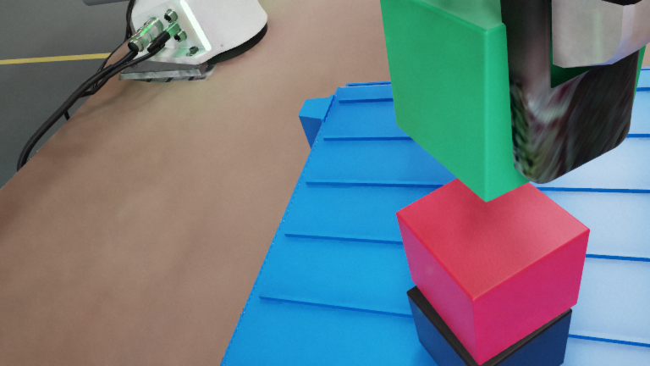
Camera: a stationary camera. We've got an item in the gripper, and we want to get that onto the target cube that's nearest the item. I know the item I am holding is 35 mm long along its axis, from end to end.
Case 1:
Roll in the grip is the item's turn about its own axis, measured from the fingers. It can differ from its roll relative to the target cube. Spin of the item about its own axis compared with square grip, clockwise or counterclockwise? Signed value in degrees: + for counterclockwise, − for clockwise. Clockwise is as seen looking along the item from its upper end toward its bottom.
-1
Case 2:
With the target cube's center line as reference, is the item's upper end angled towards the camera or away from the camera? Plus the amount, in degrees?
away, 6 degrees
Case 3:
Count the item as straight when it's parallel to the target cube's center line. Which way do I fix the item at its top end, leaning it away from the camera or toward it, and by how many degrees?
Toward the camera, 6°
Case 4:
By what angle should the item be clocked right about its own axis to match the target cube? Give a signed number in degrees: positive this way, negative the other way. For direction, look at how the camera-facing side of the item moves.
1
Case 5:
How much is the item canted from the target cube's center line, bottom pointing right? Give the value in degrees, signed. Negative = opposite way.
-2
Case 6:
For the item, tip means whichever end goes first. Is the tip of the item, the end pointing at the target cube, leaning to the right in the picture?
No
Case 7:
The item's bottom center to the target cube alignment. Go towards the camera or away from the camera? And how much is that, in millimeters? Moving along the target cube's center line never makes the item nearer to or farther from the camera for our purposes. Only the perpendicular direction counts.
towards, 3 mm
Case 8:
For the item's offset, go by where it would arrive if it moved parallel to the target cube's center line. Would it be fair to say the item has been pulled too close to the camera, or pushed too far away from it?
pushed
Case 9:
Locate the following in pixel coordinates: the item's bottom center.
(501, 130)
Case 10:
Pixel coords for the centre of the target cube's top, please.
(485, 219)
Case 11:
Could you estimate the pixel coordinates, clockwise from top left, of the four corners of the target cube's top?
(394, 211), (495, 154), (592, 229), (473, 301)
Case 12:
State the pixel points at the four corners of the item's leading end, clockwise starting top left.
(395, 126), (512, 76), (627, 136), (485, 204)
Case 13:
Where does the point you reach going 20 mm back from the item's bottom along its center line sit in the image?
(503, 49)
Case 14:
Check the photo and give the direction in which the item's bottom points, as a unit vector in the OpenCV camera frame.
[0.20, 0.76, 0.62]
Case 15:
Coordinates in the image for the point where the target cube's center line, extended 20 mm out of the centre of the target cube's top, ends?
(483, 166)
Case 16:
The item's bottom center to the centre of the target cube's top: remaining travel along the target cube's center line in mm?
28 mm
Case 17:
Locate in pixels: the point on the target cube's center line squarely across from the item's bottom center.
(481, 140)
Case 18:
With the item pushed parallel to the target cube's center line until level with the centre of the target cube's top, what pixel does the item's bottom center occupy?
(502, 210)
